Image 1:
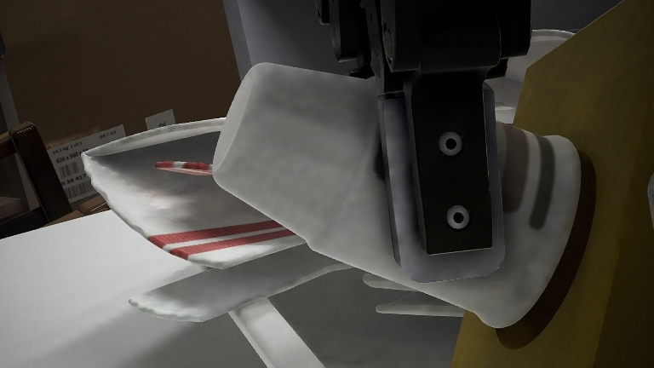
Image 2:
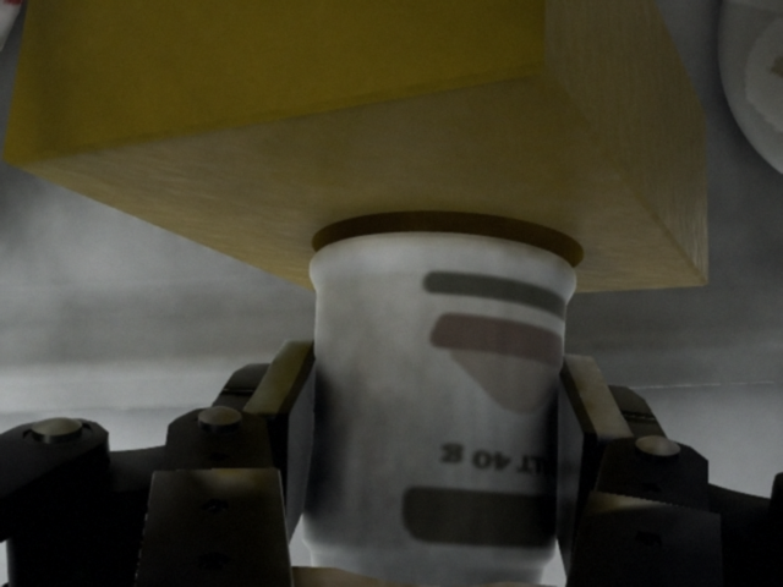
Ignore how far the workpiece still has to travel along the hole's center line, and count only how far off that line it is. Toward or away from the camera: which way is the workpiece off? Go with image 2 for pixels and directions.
Toward the camera

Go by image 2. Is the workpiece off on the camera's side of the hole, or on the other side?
the camera's side

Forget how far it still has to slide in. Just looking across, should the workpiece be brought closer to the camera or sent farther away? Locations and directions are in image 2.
farther away
